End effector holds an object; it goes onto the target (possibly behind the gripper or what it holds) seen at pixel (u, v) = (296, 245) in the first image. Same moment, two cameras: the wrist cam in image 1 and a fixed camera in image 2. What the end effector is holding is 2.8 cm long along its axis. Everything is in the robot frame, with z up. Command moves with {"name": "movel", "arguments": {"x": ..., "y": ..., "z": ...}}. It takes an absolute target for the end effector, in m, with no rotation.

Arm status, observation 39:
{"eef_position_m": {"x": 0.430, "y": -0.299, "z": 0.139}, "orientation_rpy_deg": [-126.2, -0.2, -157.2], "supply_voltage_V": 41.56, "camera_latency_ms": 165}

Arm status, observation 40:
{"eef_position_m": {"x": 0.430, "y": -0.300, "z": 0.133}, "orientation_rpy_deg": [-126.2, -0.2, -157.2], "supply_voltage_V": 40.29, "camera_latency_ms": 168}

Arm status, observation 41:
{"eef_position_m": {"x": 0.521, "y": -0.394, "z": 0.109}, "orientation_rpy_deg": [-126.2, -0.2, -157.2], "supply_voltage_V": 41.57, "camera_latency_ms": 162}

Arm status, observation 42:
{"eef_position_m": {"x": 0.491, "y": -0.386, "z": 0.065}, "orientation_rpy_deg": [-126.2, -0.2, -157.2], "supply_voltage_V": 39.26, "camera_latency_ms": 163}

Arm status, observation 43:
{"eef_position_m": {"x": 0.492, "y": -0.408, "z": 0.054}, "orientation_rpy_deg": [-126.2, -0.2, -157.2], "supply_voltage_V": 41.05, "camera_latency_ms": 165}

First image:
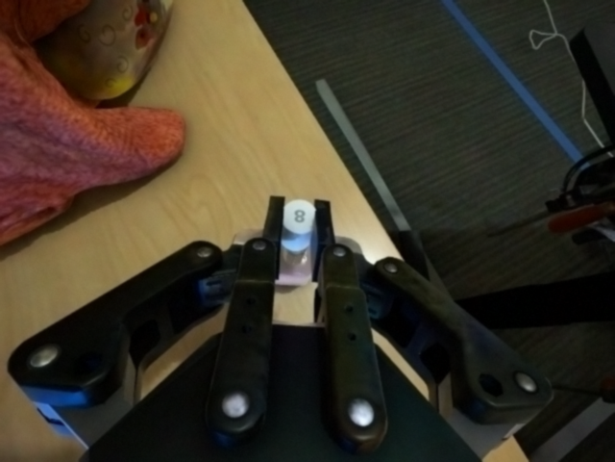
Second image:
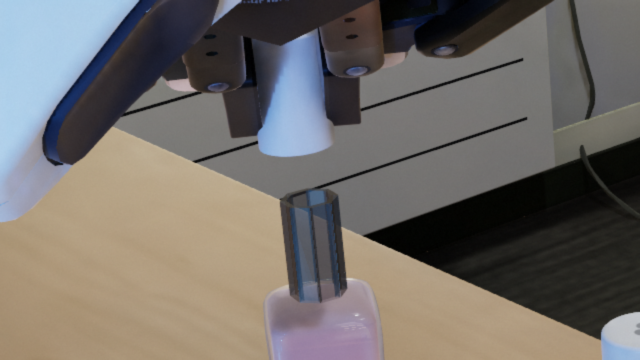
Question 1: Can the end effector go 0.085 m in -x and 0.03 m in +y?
{"name": "movel", "arguments": {"x": 0.407, "y": -0.378, "z": 0.054}}

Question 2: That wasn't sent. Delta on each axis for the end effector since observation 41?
{"x": -0.029, "y": -0.014, "z": -0.055}
